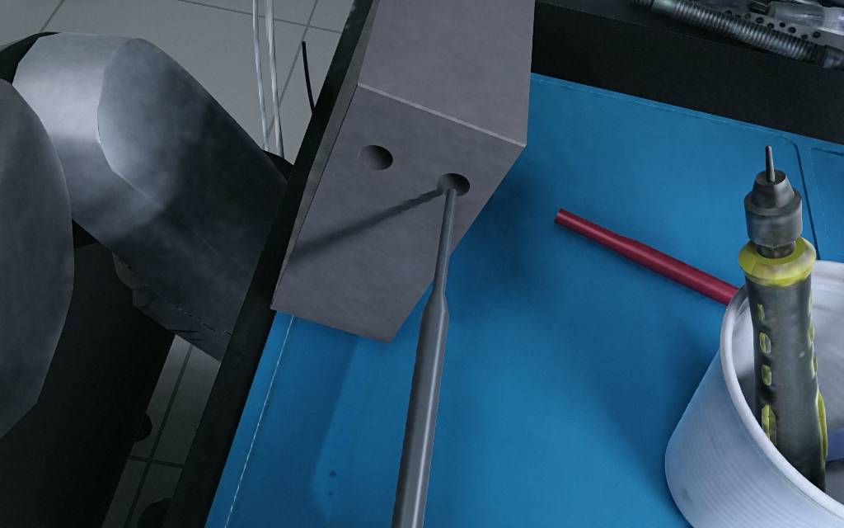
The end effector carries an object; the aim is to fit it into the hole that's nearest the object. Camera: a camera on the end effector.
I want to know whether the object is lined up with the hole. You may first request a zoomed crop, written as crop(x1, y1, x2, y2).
crop(380, 130, 550, 300)
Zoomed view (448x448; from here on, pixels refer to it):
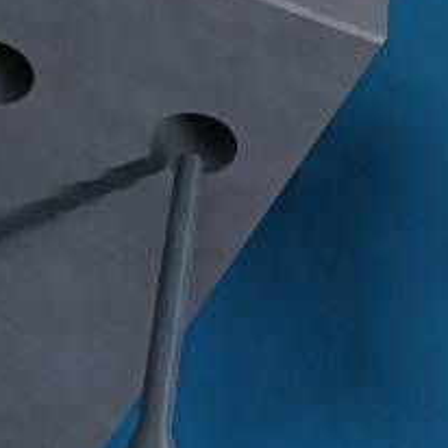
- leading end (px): (189, 161)
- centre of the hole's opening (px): (193, 144)
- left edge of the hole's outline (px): (148, 138)
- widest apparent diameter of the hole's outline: 89 px
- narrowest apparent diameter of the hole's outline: 61 px
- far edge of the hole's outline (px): (189, 174)
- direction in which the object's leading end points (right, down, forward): [0.13, -0.83, 0.54]
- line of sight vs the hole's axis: 47°
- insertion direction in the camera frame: [0.12, -0.79, 0.60]
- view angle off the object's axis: 52°
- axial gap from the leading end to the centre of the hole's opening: 1.9 mm
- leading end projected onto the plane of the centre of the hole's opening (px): (191, 146)
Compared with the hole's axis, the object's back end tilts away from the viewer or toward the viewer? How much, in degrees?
away, 4°
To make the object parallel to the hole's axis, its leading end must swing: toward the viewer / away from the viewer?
away
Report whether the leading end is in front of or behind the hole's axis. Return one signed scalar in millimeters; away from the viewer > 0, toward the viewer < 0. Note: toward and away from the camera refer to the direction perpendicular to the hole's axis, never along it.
0.2
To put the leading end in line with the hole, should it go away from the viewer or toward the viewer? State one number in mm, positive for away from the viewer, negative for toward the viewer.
-0.2
